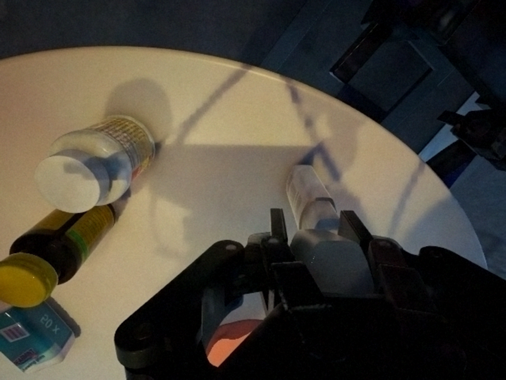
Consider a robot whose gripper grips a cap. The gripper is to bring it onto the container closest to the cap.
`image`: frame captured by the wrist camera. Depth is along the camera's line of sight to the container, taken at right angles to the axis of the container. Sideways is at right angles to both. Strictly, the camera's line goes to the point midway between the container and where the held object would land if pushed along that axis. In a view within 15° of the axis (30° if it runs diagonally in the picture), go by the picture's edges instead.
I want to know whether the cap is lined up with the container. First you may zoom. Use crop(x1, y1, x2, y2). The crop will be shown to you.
crop(140, 90, 380, 330)
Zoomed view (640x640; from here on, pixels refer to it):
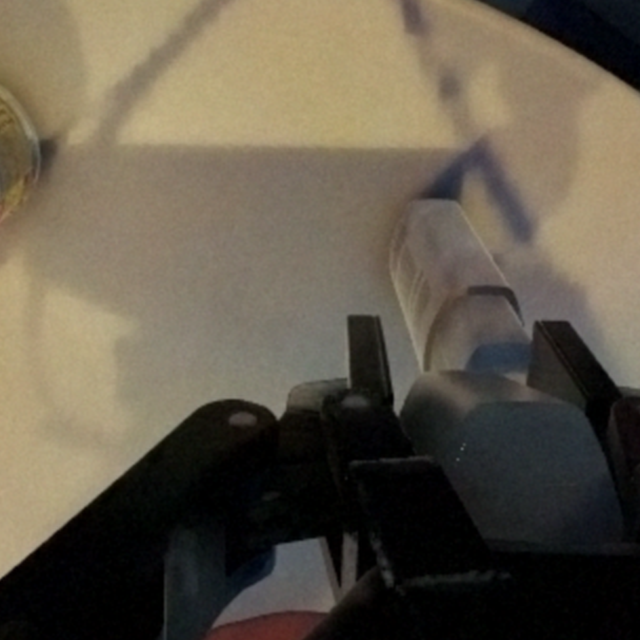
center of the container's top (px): [497, 410]
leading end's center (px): [457, 485]
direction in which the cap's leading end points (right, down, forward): [-0.02, 0.04, 1.00]
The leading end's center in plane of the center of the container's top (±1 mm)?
no
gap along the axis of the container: 42.1 mm
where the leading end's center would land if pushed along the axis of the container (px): [423, 369]
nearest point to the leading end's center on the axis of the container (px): [548, 533]
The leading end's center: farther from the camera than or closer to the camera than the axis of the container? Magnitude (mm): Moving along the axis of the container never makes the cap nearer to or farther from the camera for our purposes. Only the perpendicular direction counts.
19.3 mm closer
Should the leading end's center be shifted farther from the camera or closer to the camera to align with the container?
farther
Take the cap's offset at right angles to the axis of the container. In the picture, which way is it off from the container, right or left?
left
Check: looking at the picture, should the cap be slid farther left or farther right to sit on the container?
Farther right
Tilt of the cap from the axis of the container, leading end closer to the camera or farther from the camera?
farther
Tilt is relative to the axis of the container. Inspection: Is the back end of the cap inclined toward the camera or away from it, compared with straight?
The back end is inclined 25.6° toward the camera.
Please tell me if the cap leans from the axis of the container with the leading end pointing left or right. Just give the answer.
left
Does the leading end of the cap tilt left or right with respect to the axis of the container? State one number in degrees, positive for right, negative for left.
-9.7
